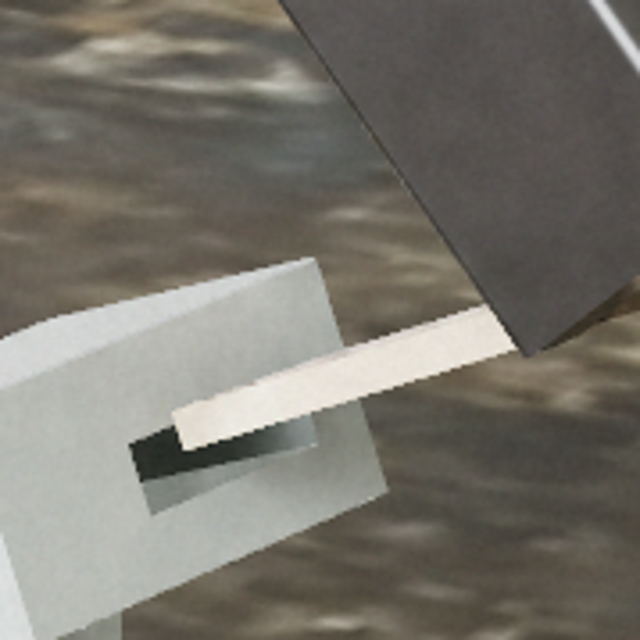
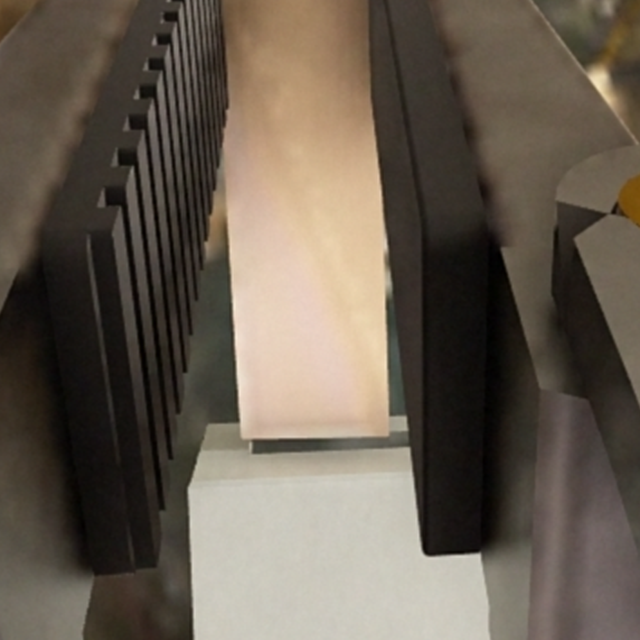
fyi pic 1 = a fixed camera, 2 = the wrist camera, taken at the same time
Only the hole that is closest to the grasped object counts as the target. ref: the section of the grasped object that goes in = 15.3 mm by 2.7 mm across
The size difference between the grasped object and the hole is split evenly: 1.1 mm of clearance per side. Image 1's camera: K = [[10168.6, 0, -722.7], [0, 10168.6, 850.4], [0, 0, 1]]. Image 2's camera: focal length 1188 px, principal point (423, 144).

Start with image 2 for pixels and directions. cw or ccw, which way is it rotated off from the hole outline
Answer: cw
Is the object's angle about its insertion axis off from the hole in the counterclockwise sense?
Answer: No.
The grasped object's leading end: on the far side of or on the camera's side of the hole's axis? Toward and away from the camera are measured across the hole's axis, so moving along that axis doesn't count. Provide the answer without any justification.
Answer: camera's side
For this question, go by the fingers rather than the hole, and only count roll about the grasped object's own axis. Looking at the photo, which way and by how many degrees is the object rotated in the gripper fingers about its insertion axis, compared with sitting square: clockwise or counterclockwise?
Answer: clockwise, 2°
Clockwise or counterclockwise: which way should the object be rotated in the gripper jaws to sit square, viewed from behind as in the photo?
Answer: Counterclockwise
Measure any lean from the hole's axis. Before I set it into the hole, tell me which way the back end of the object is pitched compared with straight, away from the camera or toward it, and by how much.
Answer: Toward the camera by 3°
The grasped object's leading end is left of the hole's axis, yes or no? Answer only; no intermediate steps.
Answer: yes
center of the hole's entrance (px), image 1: (224, 443)
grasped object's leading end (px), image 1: (251, 404)
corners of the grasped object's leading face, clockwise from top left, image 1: (171, 411), (317, 358), (330, 396), (184, 450)
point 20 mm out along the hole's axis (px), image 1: (450, 394)
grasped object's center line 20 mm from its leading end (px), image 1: (473, 334)
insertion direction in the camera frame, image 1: [-0.65, 0.13, 0.75]
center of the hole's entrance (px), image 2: (333, 442)
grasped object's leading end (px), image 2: (316, 433)
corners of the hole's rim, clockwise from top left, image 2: (251, 437), (414, 430), (418, 447), (248, 454)
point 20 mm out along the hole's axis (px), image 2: (328, 256)
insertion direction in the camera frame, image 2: [0.02, 0.99, 0.11]
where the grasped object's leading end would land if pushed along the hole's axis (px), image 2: (316, 449)
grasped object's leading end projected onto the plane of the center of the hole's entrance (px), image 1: (232, 408)
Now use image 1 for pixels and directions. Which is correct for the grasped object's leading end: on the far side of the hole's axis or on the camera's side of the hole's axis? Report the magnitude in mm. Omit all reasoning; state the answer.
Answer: far side, 1.5 mm
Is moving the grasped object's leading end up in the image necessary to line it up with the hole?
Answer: no
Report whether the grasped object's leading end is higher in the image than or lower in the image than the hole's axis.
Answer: higher
